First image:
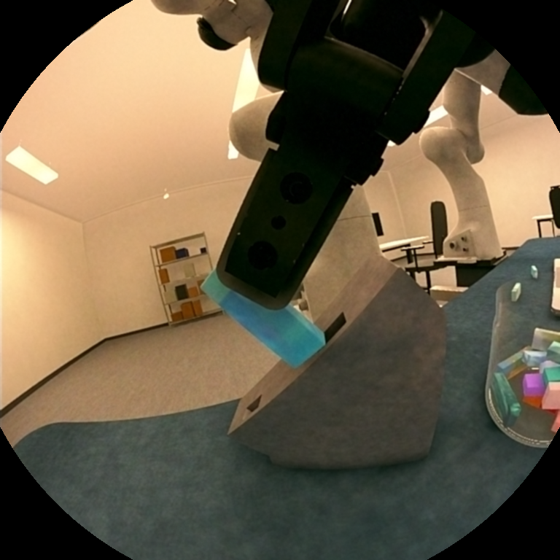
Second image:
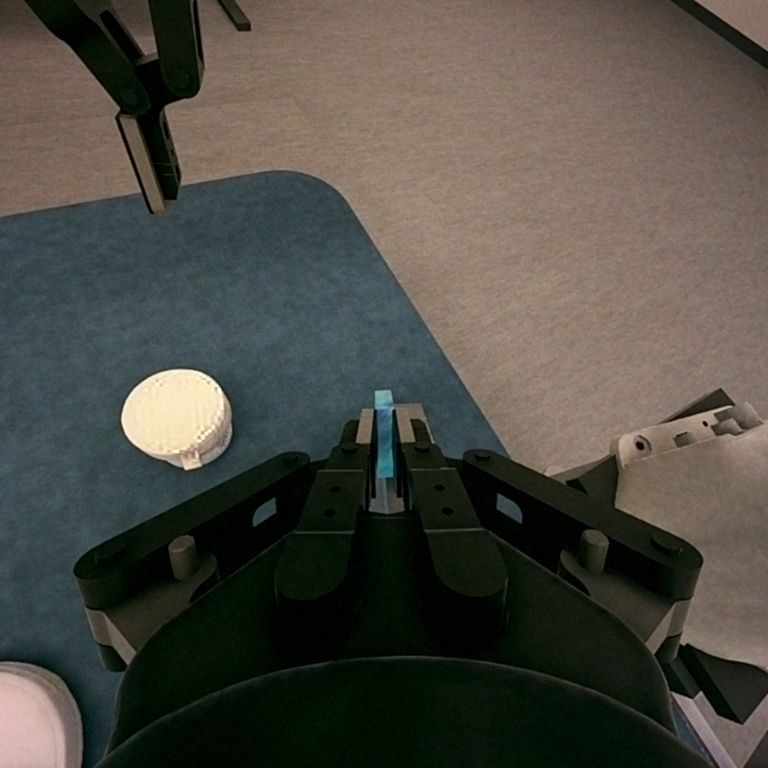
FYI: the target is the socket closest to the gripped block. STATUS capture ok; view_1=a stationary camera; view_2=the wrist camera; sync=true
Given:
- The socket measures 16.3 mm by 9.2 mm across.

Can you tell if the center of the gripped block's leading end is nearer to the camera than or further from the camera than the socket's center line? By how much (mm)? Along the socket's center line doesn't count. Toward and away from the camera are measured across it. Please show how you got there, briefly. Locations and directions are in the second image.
The second image: leading end at [384, 467], socket at [401, 482]
The first image: leading end at [310, 351], socket at [330, 332]
Let g be the gap along the axis, d the offset away from the second image's camera, and s the offset to the right in the second image
s ≈ -8.9 mm
In the second image it looks 7.1 mm out along the axis: 0.77 g + 0.64 d + 0.02 s = 7.1
In the first image it looks 9.6 mm across the axis (down is positive): 0.9 d - 0.44 s = 9.6
Solving: g = 4.2 mm, d = 6.3 mm
Answer: 6.3 mm further

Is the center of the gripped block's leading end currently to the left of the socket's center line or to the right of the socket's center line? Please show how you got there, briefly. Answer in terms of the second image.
Leading end at [384, 467], socket at [401, 482]
Gap along the axis ≈ 4.2 mm
Pushed straight in, it lands at [384, 473]
Its miss has a component of 17.6 px to the left
Scale that way ≈ 1.98 px/mm
Offset = 17.6 / 1.98 = 8.9 mm
Answer: Left

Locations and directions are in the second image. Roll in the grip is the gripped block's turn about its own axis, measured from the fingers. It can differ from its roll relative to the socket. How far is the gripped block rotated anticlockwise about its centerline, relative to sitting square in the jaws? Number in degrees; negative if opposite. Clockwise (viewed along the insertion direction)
4

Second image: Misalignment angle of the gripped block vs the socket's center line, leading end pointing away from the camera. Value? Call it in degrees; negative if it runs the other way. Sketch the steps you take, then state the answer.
If it were straight, the gripped block would be seen about 52° from end-on
It's seen about 45° from end-on
Its tail end leans 52 - 45 = 7° nearer to the camera, so its leading end points further from the camera
Answer: 7

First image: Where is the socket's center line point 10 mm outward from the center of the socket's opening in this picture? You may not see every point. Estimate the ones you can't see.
[309, 317]

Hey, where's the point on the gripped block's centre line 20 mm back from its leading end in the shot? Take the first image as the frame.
[266, 314]

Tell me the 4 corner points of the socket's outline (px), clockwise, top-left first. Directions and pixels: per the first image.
[343, 311], [346, 322], [317, 353], [316, 340]

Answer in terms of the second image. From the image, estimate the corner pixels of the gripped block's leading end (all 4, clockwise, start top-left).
[376, 457], [390, 456], [392, 477], [377, 478]

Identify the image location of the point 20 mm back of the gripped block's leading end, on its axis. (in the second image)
[384, 436]

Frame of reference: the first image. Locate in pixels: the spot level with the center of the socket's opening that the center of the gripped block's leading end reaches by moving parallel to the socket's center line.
[319, 357]
